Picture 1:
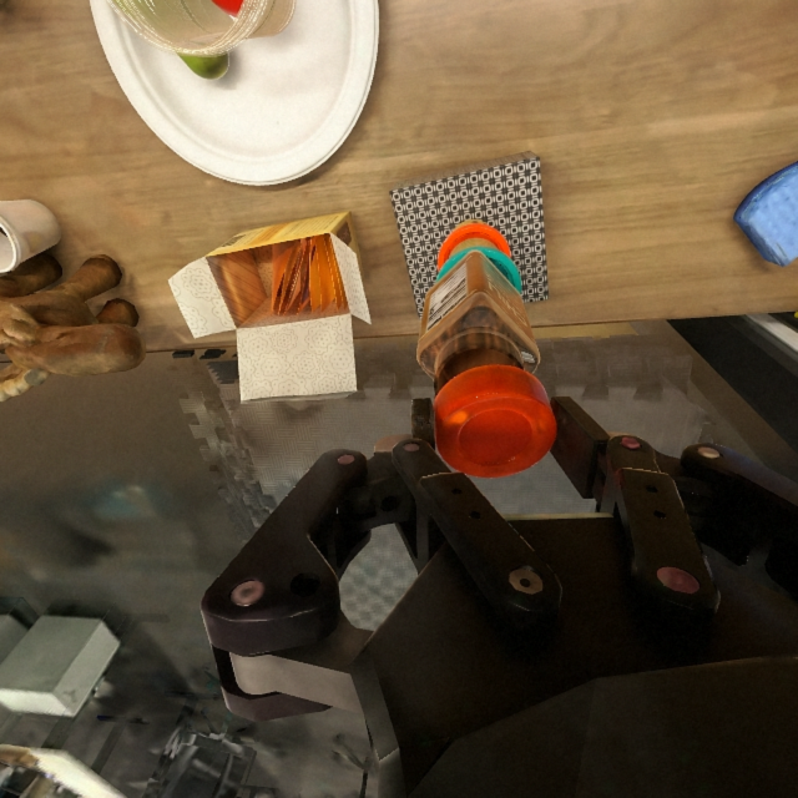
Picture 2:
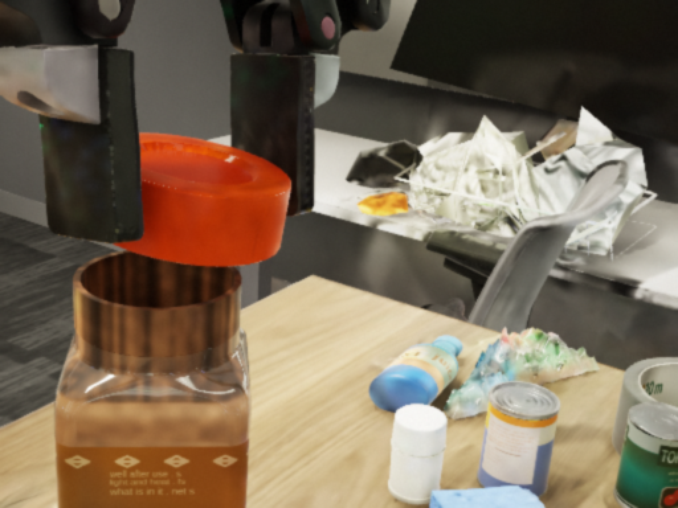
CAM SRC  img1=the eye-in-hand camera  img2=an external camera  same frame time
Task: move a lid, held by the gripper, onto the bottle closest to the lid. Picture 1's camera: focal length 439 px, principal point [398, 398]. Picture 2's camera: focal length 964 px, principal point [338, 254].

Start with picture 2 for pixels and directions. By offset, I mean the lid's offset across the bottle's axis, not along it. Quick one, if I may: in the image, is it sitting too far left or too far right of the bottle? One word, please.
right
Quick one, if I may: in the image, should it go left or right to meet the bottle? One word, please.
left
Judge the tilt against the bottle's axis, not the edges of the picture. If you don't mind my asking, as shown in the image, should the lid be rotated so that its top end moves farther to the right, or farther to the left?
Its top end should move 9° farther to the left.
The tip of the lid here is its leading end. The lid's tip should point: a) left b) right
b
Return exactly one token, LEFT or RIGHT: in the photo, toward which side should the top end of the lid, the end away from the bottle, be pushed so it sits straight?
LEFT
